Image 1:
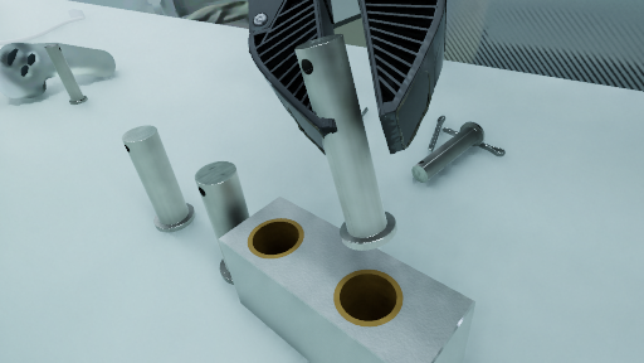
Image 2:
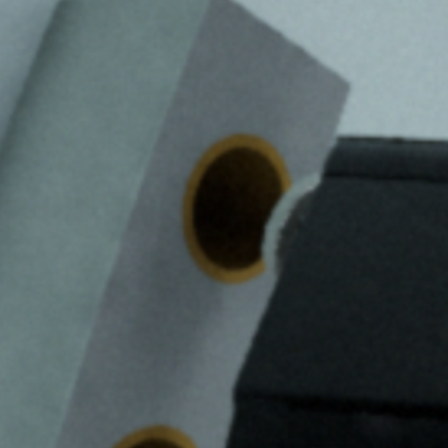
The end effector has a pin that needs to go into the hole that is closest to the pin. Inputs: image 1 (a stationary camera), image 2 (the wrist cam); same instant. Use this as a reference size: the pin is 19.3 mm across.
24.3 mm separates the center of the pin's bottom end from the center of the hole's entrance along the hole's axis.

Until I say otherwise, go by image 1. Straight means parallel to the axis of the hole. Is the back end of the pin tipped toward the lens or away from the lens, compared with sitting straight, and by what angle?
Away from the lens, 8°
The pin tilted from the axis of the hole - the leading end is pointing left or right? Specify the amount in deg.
Right, 10 degrees
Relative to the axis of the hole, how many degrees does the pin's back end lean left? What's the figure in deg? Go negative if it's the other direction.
+10
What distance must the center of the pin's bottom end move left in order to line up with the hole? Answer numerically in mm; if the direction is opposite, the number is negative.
+1.3
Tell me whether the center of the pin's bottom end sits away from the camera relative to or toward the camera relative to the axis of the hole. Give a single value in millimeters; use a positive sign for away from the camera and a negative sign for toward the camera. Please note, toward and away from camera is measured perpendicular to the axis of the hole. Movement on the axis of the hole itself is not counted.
+7.4
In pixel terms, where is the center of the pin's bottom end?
(368, 232)
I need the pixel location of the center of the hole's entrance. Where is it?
(367, 296)
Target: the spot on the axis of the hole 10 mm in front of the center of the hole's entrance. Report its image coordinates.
(367, 277)
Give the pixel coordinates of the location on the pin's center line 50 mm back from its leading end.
(331, 90)
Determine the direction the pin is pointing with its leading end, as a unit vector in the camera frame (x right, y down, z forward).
[0.26, 0.86, 0.44]
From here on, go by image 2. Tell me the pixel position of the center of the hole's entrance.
(240, 209)
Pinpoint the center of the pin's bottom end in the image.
(314, 233)
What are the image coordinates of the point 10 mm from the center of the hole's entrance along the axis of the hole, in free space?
(282, 215)
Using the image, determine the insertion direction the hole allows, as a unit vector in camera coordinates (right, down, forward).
[-0.81, -0.13, 0.57]
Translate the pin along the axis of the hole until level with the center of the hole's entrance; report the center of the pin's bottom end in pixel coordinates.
(205, 216)
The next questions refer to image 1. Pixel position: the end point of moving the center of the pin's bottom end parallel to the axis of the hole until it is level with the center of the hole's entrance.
(370, 279)
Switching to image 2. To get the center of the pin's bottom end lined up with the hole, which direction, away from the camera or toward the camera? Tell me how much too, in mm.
Away, 7.2 mm
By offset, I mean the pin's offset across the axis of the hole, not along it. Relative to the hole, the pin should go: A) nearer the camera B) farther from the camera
B
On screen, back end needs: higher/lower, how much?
Higher, 13°
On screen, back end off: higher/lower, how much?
Lower, 13°
